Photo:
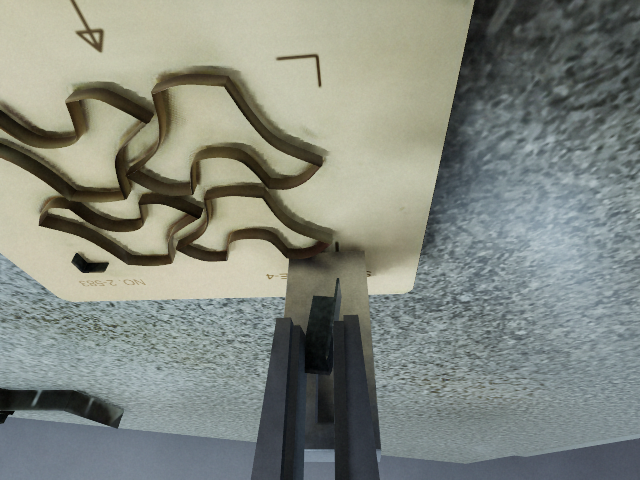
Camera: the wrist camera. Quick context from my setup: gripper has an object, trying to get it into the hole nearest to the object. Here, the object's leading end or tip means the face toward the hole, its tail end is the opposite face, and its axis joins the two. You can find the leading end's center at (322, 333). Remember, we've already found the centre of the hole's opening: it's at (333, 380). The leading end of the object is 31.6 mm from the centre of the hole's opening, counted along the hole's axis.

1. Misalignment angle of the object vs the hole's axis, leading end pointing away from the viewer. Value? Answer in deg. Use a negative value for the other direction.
-1

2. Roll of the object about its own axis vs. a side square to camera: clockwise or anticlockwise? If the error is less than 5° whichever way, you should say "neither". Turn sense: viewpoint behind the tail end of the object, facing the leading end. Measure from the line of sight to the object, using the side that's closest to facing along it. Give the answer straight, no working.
clockwise
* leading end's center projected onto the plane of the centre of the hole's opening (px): (331, 369)

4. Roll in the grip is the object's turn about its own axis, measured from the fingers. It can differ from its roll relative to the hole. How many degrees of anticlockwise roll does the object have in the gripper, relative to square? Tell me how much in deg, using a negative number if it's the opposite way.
-8

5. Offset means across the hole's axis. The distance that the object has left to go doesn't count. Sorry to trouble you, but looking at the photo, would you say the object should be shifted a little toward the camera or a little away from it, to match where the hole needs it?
toward
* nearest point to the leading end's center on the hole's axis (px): (324, 345)
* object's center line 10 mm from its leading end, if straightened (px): (318, 317)

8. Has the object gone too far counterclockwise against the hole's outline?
No
